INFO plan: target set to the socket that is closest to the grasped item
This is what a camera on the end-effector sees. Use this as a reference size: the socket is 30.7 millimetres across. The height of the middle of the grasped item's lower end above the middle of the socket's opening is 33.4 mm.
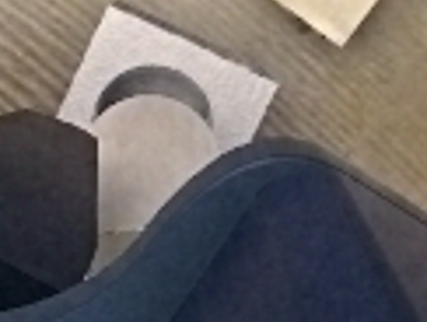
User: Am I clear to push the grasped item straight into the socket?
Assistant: No. Move the grasped item 0.3 cm toward the top of the picture. Then slide it straight in.
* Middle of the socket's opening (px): (152, 124)
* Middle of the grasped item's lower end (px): (149, 164)
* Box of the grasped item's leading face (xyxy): [79, 95, 219, 230]
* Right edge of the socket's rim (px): (213, 124)
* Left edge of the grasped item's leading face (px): (79, 165)
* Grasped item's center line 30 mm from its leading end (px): (150, 202)
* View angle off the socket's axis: 10°
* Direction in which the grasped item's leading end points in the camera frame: [-0.07, -0.36, 0.93]
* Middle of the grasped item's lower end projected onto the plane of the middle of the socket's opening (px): (151, 134)
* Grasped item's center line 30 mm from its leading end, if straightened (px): (146, 201)
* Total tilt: 1°
